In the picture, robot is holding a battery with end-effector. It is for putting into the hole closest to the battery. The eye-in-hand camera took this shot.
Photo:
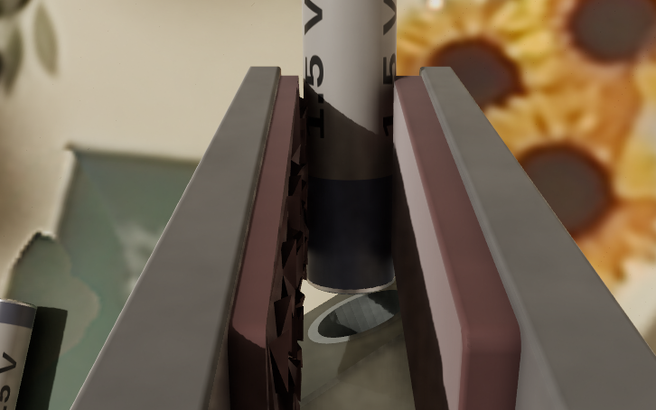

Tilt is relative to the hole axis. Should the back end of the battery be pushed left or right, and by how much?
Left, 21°
